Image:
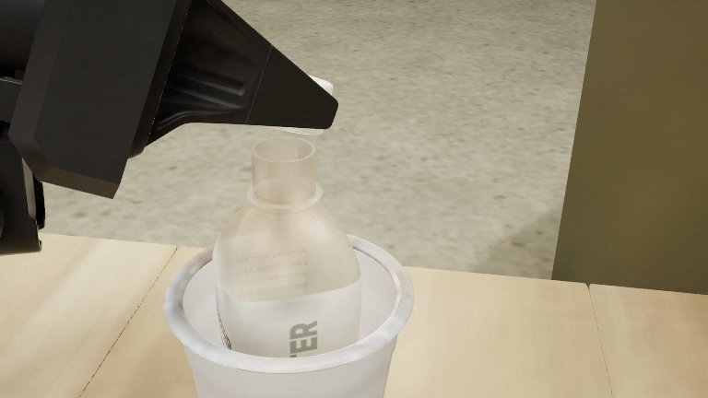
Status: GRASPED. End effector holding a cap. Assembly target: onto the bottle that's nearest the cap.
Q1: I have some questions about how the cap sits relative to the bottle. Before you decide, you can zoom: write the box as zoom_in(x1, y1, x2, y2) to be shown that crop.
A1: zoom_in(230, 80, 350, 200)
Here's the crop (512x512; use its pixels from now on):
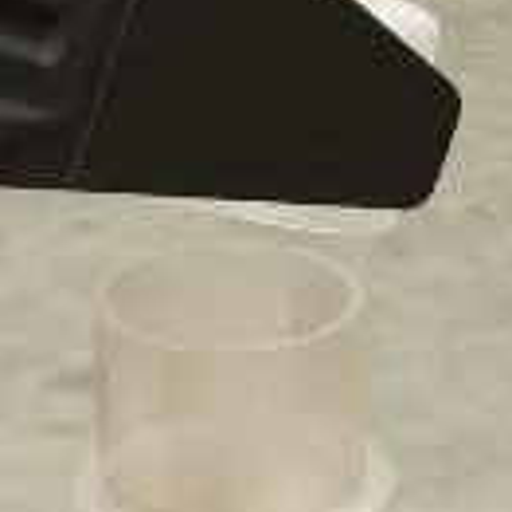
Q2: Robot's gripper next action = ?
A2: Tilt the cap's top 14° left and 14° closer to the camera, pivoting on its lower end. Then push it straight on.
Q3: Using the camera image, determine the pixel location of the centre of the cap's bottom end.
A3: (217, 185)
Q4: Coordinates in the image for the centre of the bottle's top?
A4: (228, 293)
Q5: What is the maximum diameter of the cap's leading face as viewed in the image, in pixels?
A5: 365 px
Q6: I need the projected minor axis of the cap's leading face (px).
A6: 54 px
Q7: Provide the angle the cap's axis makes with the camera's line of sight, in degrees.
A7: 82°
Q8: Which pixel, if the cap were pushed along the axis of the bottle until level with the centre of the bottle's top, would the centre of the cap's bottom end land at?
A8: (220, 292)
